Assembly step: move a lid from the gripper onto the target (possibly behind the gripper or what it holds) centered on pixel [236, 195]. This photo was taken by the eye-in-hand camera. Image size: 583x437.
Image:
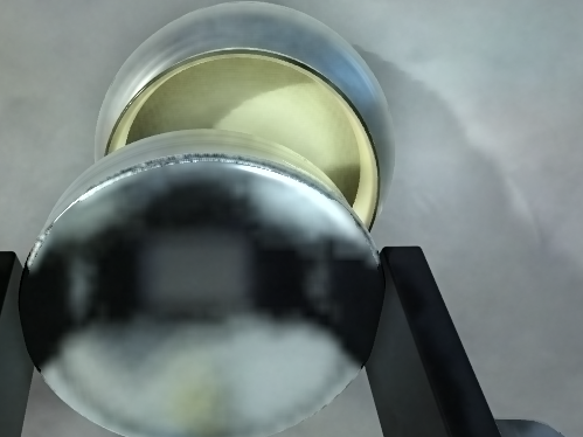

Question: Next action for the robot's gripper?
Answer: Tilt the lid's tail end 9° to the left and 4° nearer to the camera, pivoting on its leading end. Move the lid 0.39 cm to the right and 1.51 cm nearer to the camera. Then push it straight on.
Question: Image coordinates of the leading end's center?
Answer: (202, 284)
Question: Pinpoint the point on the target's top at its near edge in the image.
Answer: (262, 48)
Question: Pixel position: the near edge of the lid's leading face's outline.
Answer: (228, 128)
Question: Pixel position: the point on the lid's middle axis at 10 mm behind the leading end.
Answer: (204, 317)
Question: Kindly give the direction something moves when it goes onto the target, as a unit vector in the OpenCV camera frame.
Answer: [0.10, -0.35, 0.93]
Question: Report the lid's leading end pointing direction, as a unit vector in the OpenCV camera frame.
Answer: [-0.04, -0.43, 0.90]
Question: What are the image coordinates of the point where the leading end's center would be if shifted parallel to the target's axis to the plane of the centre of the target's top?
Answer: (208, 255)
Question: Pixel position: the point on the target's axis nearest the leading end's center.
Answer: (233, 218)
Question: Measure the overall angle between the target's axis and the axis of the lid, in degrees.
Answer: 10°
